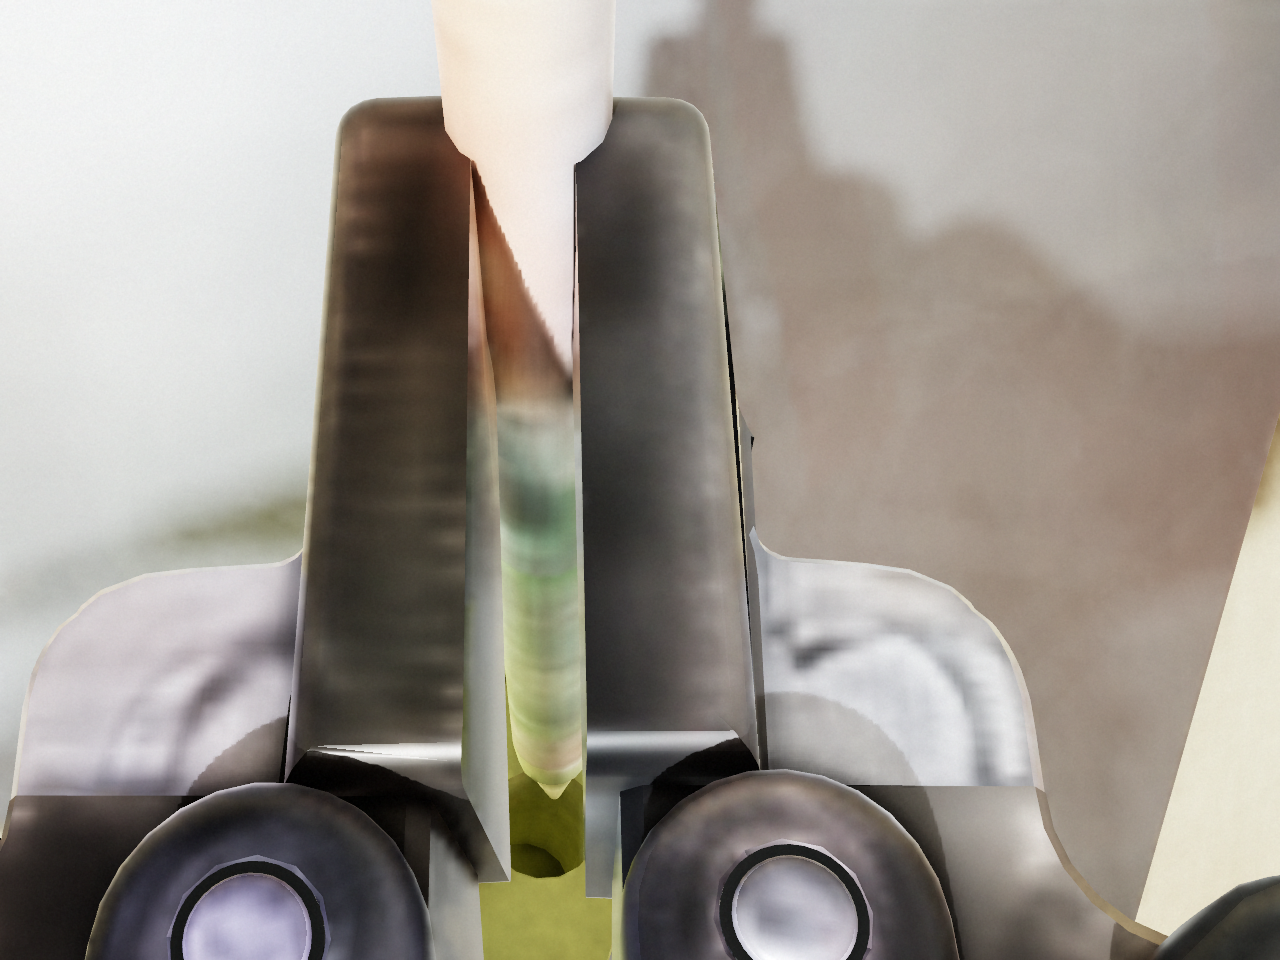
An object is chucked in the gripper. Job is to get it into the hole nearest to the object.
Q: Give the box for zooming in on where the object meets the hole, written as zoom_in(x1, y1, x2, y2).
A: zoom_in(450, 700, 680, 930)
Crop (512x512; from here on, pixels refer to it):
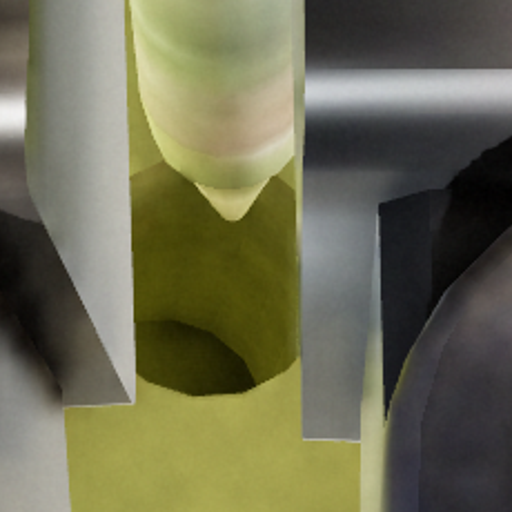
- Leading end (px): (232, 208)
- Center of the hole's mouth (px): (207, 272)
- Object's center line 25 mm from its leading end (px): (226, 35)
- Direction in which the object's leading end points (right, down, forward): [-0.04, 0.50, 0.86]
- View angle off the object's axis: 18°
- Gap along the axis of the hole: 8.6 mm
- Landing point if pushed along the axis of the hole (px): (215, 260)
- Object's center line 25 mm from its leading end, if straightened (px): (290, 28)

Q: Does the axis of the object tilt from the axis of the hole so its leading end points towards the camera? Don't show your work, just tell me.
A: No

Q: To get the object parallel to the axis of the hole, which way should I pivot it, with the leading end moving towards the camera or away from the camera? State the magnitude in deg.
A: Towards, 3°

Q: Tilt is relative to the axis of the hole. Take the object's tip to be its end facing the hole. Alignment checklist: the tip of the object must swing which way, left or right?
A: left

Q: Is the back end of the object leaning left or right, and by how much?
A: Left, 6°

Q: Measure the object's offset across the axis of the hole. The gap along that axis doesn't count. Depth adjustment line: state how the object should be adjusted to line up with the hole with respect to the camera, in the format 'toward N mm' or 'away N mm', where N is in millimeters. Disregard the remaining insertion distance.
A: toward 0.7 mm

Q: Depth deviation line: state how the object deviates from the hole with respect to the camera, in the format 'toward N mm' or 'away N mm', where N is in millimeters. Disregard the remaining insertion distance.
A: away 0.7 mm
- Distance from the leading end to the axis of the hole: 0.8 mm
